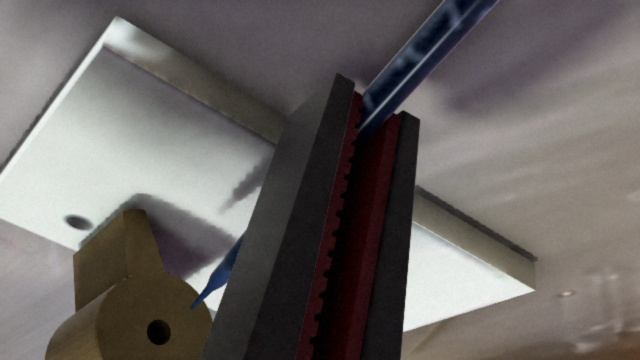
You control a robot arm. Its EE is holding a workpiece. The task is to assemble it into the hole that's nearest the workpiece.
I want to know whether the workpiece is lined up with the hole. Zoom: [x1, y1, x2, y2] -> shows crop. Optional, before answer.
[80, 220, 220, 360]
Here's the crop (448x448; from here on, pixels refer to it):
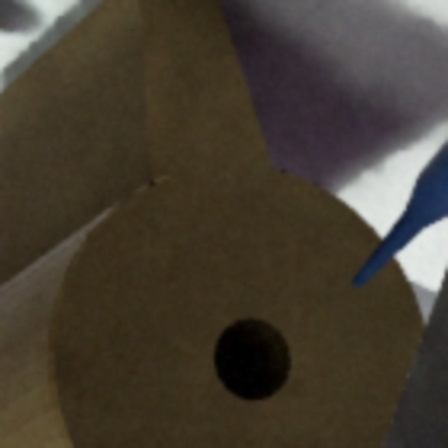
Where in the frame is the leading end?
[357, 282]
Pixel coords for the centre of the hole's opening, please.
[252, 359]
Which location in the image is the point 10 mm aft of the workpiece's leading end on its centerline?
[406, 228]
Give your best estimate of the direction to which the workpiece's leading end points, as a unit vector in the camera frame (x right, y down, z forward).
[-0.54, 0.59, 0.60]
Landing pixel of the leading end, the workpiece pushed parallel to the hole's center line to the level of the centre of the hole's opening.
[303, 312]
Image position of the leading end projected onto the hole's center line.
[306, 331]
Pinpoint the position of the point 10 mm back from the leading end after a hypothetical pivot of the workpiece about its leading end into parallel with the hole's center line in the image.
[410, 253]
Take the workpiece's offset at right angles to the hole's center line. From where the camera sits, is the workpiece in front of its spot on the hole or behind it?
behind
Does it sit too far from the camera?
Yes.
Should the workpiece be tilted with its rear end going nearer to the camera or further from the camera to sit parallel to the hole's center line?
nearer
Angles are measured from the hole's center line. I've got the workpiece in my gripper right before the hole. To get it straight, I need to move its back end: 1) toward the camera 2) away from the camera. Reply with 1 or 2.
1
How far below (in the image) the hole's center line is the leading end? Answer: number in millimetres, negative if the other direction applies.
-1.6
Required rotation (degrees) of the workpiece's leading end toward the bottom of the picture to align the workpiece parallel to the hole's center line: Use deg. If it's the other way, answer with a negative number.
-12.2
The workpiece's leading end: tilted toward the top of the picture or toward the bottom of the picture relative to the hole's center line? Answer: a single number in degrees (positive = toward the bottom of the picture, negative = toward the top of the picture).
+12.2
